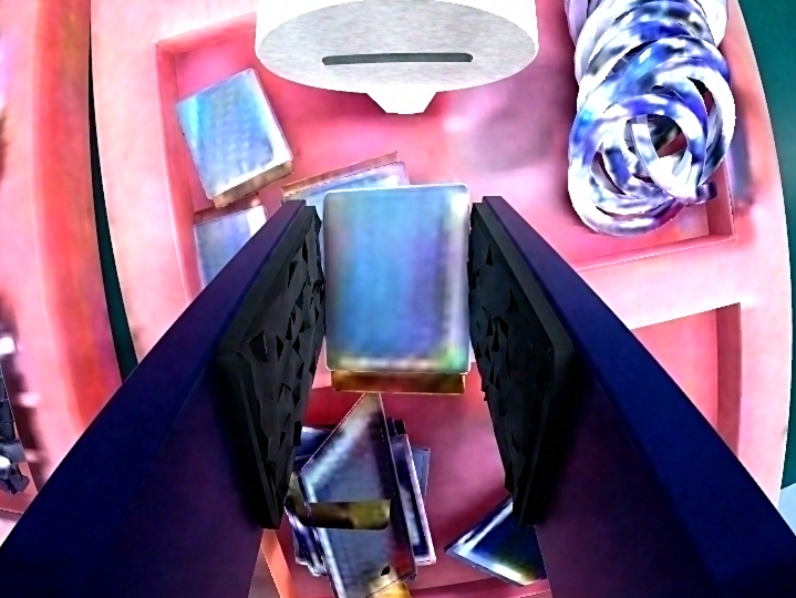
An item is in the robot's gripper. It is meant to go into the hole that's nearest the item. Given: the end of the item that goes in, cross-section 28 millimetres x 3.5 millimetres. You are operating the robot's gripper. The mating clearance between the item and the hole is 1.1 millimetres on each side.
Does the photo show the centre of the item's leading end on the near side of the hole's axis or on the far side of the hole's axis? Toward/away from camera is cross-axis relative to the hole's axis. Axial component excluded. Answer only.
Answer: near side
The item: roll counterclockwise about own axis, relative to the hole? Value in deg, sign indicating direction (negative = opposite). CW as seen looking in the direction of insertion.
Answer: -1
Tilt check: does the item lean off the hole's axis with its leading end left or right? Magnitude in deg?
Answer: 0°
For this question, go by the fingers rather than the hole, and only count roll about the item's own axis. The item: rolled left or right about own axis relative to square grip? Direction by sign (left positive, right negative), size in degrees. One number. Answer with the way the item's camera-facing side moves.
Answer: 2
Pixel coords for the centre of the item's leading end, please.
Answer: (396, 183)
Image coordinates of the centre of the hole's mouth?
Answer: (396, 57)
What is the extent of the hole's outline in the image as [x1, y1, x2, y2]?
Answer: [322, 52, 472, 65]
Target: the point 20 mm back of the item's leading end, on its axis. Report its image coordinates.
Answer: (398, 290)
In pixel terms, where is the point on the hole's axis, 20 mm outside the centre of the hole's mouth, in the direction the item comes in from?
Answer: (397, 155)
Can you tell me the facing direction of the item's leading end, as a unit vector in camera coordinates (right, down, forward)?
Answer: [-0.01, -1.00, -0.09]
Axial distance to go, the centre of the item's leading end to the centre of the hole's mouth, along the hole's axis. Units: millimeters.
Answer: 25.8 mm
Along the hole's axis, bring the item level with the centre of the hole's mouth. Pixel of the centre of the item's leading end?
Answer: (395, 52)
